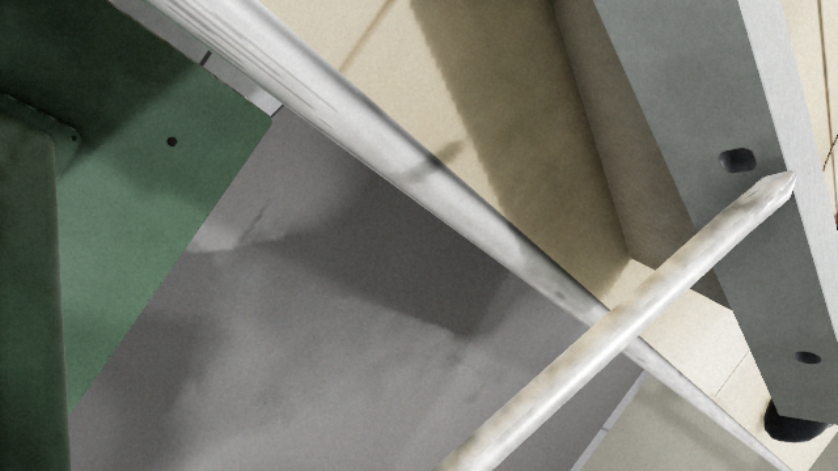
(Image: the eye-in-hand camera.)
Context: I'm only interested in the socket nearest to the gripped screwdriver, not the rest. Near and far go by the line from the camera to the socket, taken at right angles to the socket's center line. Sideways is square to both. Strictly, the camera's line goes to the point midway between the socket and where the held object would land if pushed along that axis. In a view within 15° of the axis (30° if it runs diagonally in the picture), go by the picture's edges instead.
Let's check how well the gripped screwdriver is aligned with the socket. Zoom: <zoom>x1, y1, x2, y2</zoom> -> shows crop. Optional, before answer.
<zoom>628, 130, 838, 340</zoom>
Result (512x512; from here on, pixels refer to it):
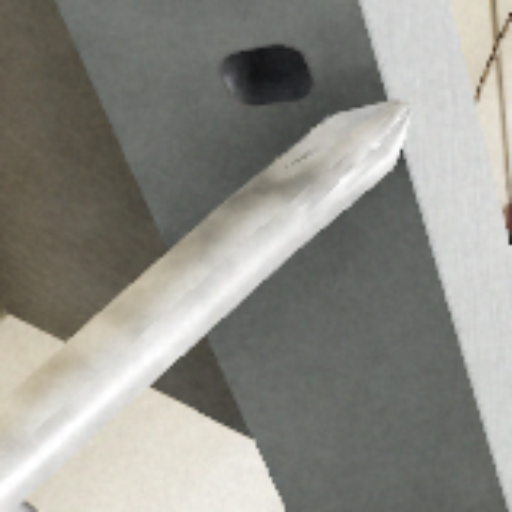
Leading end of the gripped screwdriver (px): x=402, y=105
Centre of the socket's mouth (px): x=266, y=76
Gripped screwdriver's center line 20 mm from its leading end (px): x=226, y=262
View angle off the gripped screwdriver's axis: 46.4°
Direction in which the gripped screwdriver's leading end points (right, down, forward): [0.78, -0.59, 0.21]
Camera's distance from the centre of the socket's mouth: 11.9 cm
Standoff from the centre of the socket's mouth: 4.6 mm
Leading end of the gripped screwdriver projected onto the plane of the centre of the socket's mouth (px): x=408, y=64
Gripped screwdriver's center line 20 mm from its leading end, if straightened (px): x=376, y=310
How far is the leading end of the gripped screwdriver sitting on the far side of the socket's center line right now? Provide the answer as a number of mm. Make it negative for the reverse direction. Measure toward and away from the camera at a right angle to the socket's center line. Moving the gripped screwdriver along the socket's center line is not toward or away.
-2.0
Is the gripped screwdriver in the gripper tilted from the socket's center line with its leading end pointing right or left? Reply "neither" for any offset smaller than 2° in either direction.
Right
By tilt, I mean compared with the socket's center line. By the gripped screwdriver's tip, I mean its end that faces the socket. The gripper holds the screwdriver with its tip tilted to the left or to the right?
The tip is tilted to the right.
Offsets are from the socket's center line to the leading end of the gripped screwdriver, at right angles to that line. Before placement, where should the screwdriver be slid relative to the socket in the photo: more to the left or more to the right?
It should be slid more to the left.
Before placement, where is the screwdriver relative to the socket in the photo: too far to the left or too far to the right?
It's too far to the right.
